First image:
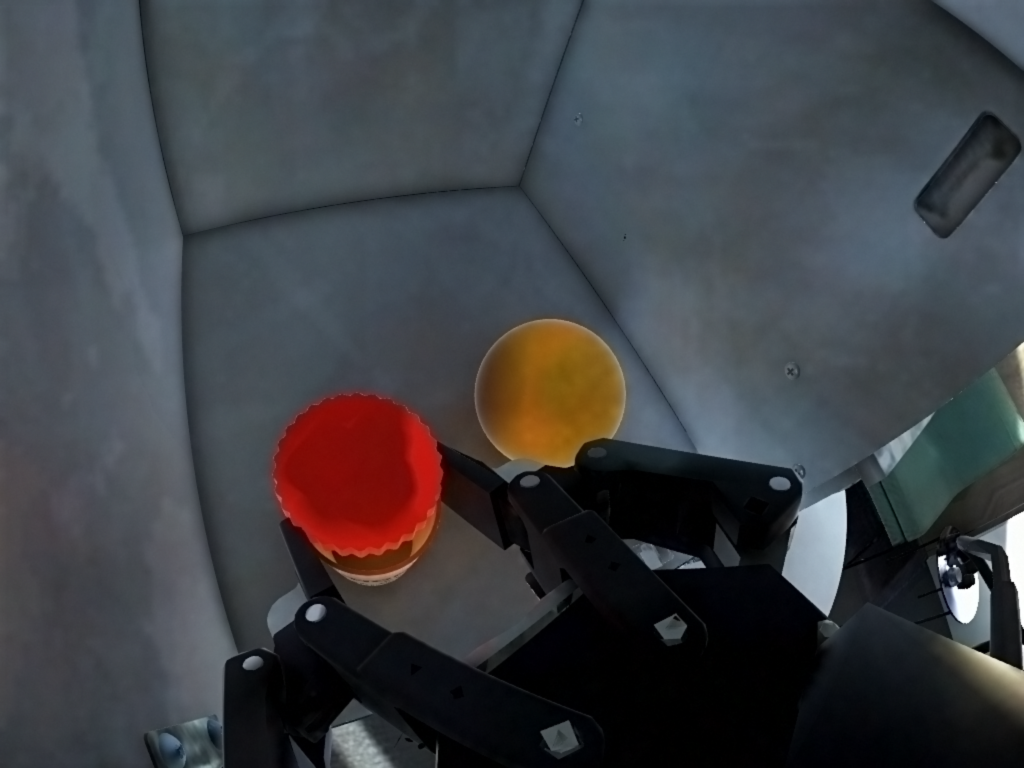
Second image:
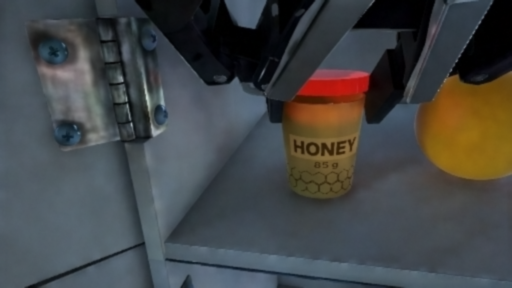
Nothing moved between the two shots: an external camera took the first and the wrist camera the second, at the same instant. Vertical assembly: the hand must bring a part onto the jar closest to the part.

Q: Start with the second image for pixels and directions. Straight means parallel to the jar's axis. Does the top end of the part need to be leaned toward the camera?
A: Yes
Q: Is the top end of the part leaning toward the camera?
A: No
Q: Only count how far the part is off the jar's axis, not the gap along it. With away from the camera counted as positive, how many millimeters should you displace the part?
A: -7.6 mm
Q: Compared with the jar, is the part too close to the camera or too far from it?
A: Too far
